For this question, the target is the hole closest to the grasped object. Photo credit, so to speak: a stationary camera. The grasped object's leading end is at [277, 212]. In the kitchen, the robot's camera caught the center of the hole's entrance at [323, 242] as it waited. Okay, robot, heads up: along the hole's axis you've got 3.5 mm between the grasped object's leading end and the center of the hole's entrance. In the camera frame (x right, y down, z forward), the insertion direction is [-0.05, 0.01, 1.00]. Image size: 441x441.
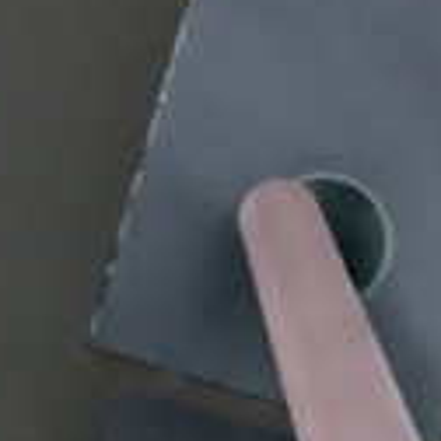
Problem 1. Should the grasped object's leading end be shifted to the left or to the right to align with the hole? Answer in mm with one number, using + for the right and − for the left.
+3.1
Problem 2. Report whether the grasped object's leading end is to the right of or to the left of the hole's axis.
Left
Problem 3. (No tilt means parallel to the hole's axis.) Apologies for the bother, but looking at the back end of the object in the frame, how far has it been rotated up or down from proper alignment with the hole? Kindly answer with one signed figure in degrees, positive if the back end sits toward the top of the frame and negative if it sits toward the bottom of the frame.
-22°
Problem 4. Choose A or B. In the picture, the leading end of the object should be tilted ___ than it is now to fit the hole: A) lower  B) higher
A
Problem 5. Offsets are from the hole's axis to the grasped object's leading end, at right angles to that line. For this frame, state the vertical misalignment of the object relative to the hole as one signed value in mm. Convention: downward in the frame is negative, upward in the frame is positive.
+1.5 mm
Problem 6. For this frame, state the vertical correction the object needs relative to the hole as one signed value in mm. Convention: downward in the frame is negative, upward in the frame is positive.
-1.5 mm
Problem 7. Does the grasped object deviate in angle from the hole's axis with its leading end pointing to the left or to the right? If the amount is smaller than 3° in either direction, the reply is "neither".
Left
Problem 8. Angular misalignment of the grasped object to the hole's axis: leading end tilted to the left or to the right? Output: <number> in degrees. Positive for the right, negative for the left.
-4
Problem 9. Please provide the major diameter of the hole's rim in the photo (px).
128
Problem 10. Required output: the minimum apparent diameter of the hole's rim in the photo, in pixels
126
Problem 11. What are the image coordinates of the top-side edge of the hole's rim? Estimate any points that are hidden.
[323, 178]
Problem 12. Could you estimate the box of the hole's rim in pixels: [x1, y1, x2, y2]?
[259, 178, 386, 305]
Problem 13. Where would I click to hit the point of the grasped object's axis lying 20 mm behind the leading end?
[309, 304]
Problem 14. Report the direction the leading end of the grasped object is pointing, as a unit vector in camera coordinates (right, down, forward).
[-0.11, -0.36, 0.93]
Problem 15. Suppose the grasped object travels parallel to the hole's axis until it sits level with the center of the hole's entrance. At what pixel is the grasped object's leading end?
[276, 219]
